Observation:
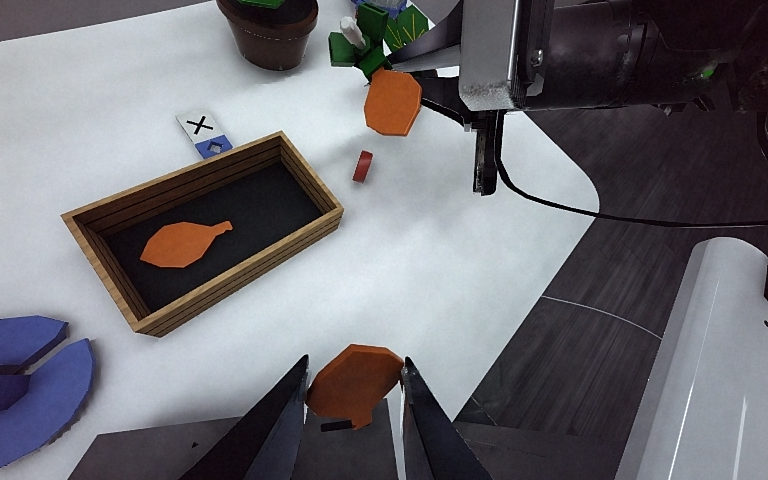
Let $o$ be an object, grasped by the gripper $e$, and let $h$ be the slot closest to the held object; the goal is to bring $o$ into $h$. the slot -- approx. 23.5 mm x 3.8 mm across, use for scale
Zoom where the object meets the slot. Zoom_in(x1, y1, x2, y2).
zoom_in(230, 170, 540, 480)
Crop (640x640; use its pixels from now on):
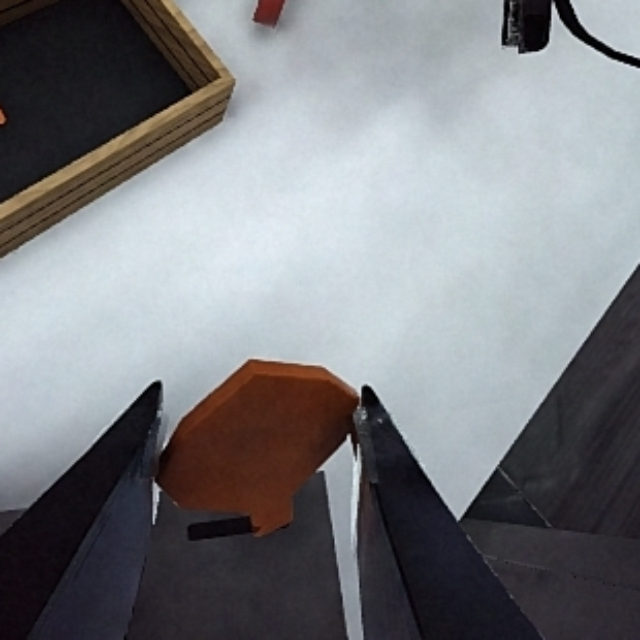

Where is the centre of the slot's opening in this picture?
[238, 526]

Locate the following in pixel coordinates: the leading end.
[271, 522]

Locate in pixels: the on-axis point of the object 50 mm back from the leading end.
[255, 394]

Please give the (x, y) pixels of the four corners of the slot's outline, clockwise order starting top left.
[187, 524], [288, 511], [289, 527], [186, 541]

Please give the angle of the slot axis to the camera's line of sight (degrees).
29.2°

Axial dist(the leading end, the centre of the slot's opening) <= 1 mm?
No

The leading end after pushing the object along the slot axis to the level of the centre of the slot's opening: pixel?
[276, 577]

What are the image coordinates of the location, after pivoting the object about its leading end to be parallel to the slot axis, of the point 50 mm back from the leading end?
[257, 343]

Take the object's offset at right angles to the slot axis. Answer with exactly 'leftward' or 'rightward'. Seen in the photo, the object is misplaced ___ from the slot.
rightward

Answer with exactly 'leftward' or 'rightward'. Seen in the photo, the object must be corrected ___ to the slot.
leftward

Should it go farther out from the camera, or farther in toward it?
Farther out from the camera, 12 mm.

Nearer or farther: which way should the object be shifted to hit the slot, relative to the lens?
Farther

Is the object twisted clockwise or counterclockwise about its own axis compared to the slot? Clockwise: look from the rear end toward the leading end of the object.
Counterclockwise

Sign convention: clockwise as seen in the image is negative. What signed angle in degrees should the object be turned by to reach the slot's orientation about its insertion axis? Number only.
-14.8

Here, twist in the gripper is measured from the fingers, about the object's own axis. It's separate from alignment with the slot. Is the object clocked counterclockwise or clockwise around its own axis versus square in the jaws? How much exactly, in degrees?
Counterclockwise, 22.0°

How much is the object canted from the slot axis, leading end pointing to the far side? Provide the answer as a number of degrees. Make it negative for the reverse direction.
10.1

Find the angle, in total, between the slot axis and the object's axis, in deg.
10.2°
